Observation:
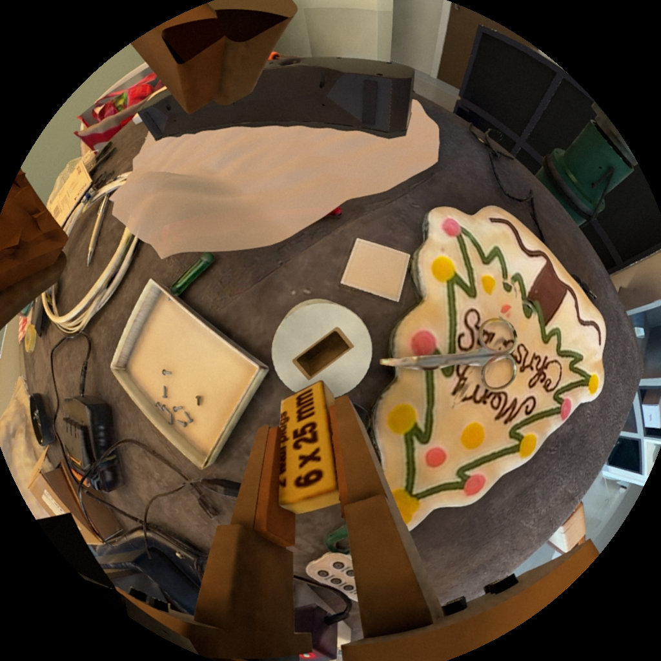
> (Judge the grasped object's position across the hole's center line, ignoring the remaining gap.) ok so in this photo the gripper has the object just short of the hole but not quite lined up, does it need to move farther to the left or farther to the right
farther to the right

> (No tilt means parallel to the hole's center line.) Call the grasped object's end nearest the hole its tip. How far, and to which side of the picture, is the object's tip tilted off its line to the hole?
2.3° to the right

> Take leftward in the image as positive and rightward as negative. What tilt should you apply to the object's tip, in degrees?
2.3°

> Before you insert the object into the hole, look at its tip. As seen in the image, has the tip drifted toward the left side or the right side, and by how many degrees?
The right side, 2.3 degrees

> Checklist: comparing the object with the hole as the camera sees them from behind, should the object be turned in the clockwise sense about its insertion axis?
No

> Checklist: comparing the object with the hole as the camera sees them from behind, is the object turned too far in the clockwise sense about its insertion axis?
Yes

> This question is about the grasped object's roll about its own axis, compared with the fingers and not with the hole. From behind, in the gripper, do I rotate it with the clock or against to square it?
with

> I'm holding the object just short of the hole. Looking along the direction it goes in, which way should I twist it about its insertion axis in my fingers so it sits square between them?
Clockwise

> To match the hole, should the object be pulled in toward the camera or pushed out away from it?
Pulled in

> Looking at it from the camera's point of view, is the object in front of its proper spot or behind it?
behind

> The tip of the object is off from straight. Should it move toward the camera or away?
away

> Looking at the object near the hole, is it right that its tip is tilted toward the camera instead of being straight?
Yes

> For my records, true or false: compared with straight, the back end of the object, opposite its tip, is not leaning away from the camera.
False
